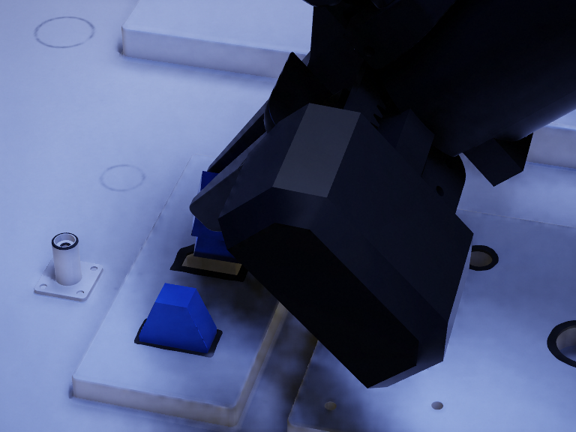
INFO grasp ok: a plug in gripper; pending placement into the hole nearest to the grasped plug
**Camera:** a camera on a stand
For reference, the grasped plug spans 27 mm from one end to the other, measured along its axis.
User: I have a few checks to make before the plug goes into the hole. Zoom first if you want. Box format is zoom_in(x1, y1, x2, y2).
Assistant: zoom_in(150, 180, 300, 330)
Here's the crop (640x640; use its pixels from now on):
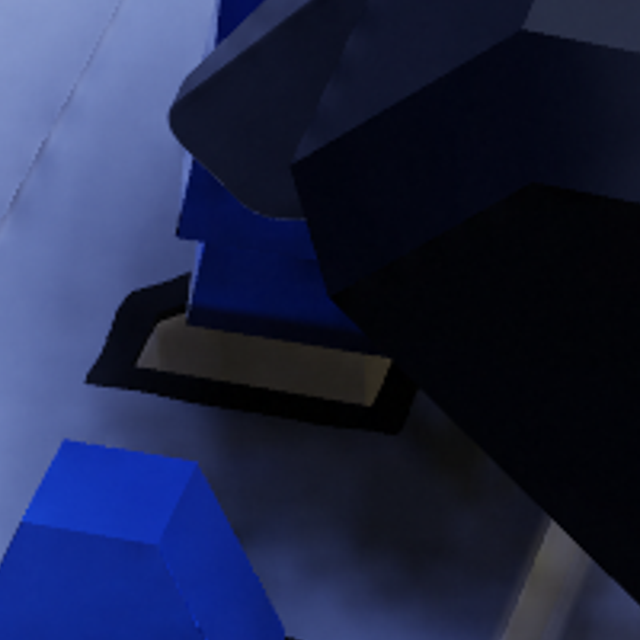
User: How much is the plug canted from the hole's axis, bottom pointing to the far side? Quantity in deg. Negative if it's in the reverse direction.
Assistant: 6.1
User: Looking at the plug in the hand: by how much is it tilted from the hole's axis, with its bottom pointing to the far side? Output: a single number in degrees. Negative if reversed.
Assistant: 6.1
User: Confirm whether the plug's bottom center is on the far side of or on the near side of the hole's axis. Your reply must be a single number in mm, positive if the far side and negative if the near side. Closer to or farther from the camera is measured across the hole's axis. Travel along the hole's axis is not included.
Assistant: -1.7
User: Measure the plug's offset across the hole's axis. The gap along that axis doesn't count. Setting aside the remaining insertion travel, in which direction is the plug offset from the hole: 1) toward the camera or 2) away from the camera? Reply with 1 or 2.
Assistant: 1
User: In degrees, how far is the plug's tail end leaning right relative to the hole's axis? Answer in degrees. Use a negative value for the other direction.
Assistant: 10.7
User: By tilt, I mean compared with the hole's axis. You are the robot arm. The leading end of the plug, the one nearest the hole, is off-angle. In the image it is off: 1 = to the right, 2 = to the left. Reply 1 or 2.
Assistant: 2
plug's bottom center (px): (302, 306)
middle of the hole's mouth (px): (272, 347)
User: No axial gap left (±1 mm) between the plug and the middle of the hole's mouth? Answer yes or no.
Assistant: no
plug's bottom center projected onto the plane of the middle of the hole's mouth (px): (304, 361)
